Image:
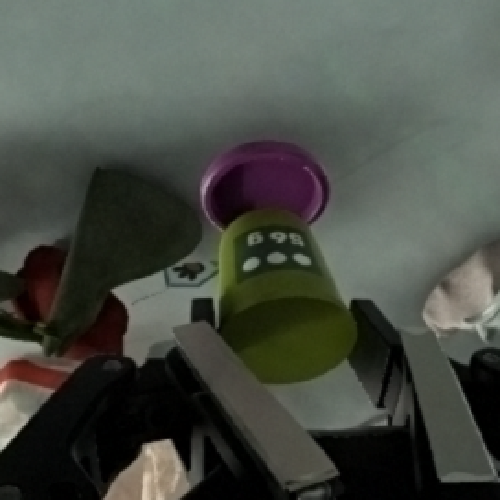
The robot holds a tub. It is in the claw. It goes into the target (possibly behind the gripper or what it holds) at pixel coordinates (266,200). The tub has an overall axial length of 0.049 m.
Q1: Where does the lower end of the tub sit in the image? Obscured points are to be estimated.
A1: (266, 244)

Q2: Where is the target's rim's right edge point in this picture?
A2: (321, 194)

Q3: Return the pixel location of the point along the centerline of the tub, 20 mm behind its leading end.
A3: (272, 281)

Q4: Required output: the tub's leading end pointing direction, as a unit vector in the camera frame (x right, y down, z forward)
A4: [0.00, -0.69, 0.72]

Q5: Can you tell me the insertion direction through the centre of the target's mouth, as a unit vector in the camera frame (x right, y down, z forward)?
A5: [0.01, -0.80, 0.60]

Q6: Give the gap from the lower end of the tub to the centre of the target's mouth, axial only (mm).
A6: 11 mm

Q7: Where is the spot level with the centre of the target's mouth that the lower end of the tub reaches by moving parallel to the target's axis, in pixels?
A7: (264, 222)

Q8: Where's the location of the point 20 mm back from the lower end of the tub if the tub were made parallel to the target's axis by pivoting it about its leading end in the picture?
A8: (271, 286)

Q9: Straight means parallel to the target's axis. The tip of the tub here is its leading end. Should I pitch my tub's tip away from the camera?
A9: No.

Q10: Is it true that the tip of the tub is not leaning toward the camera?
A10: Yes

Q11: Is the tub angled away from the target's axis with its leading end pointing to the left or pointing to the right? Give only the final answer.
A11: Left

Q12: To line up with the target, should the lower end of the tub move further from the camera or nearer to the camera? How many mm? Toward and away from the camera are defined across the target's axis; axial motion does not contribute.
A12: Nearer, 13 mm

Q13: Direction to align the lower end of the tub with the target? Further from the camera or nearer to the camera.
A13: Nearer

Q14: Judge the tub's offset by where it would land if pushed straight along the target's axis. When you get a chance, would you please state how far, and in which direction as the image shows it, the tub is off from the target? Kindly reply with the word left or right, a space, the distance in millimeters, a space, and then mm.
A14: left 2 mm

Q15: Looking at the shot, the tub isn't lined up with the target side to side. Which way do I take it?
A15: Right
